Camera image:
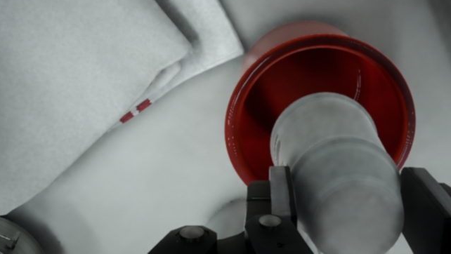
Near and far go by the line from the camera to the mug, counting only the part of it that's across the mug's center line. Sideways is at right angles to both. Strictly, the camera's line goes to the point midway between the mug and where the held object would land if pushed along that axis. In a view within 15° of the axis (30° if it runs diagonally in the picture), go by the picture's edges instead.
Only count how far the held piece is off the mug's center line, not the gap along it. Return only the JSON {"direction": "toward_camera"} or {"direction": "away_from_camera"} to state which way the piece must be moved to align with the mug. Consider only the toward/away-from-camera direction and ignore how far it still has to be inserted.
{"direction": "away_from_camera"}
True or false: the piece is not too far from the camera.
True
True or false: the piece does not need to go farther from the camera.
False
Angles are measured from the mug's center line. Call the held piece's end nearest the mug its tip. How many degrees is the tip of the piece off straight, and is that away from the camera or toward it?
4°, away from the camera
